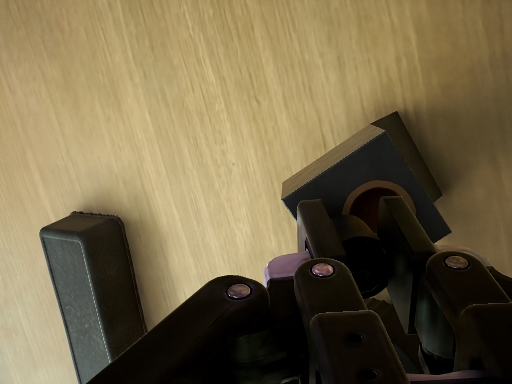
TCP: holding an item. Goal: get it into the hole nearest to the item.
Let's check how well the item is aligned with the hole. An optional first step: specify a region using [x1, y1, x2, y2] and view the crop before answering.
[240, 120, 480, 360]
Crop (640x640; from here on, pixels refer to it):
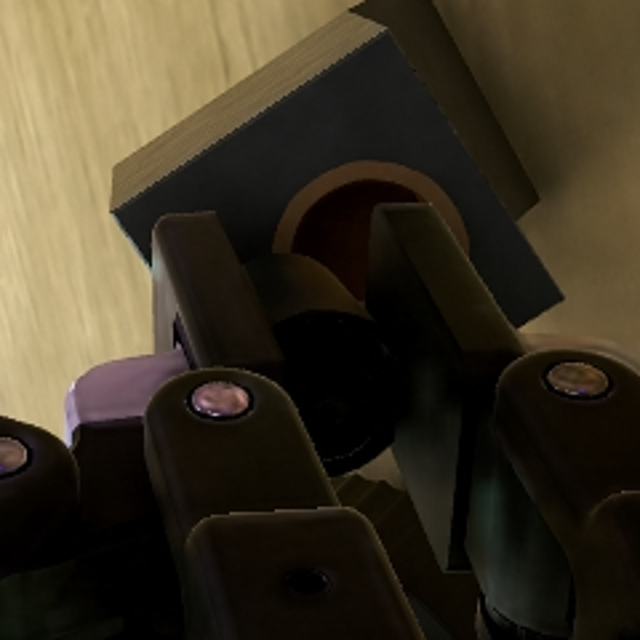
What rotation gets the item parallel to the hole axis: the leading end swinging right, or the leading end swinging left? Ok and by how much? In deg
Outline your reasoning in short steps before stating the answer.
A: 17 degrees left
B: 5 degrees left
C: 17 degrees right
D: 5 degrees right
Leading end at (278, 316)
20 mm back along its center line: (315, 385)
If it were straight, that would be at (296, 364)
The difference has a component of 19.2 px right
At about 9.89 px/mm, that's 19.2 / 9.89 = 1.9 mm
Its tail end leans asin(1.9 / 20) = 5° that way, so its leading end points left
=> D
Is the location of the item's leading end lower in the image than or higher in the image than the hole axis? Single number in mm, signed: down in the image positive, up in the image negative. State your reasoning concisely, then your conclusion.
Leading end at (278, 316), hole at (370, 257)
Gap along the axis ≈ 3.5 mm
Pushed straight in, it lands at (276, 308)
Its miss has a component of 52.7 px down in the image
Scale that way ≈ 8.44 px/mm
Offset = 52.7 / 8.44 = 6.2 mm
=> 6.2
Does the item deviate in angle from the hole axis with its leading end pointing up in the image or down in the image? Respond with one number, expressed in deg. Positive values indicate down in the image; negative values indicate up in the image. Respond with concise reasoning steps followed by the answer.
Leading end at (278, 316)
20 mm back along its center line: (315, 385)
If it were straight, that would be at (296, 364)
The difference has a component of 22.1 px down in the image
At about 9.49 px/mm, that's 22.1 / 9.49 = 2.3 mm
Its tail end leans asin(2.3 / 20) = 7° that way, so its leading end points up in the image
=> -7
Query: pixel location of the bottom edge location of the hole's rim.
(367, 334)
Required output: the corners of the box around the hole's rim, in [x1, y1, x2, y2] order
[290, 179, 450, 334]
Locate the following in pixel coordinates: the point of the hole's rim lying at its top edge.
(372, 179)
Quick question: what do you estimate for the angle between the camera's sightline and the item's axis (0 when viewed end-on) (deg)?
23 degrees
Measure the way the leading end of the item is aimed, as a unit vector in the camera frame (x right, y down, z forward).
[-0.04, -0.28, 0.96]
